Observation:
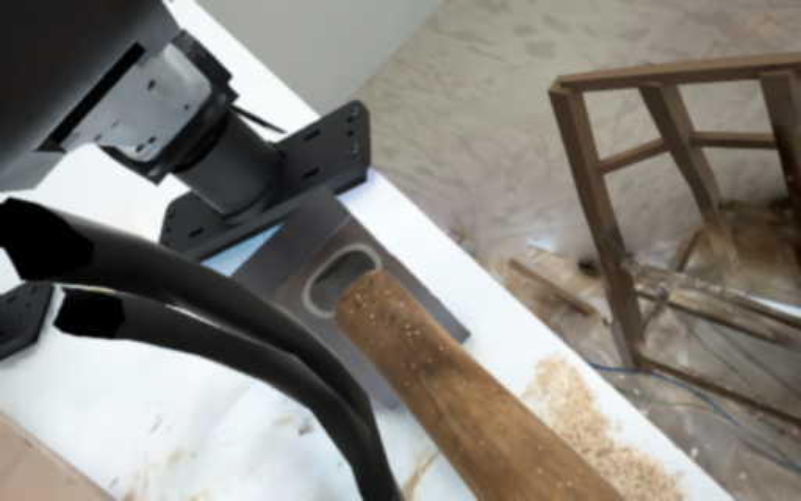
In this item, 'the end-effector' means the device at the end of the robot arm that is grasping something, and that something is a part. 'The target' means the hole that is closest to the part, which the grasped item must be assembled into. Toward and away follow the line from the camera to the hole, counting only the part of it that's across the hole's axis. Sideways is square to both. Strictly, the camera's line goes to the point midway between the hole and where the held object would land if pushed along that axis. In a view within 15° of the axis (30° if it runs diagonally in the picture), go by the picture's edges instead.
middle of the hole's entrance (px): [343, 281]
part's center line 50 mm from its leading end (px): [418, 361]
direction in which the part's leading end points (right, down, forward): [-0.45, -0.38, 0.81]
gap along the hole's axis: 17 mm
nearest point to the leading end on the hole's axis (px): [360, 303]
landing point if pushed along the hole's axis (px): [344, 276]
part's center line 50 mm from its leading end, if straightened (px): [422, 375]

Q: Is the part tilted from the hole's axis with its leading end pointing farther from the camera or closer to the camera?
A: farther

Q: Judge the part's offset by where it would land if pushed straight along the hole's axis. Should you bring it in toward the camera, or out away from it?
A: Out away from it

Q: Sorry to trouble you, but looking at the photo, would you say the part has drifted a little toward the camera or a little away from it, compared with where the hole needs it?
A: toward
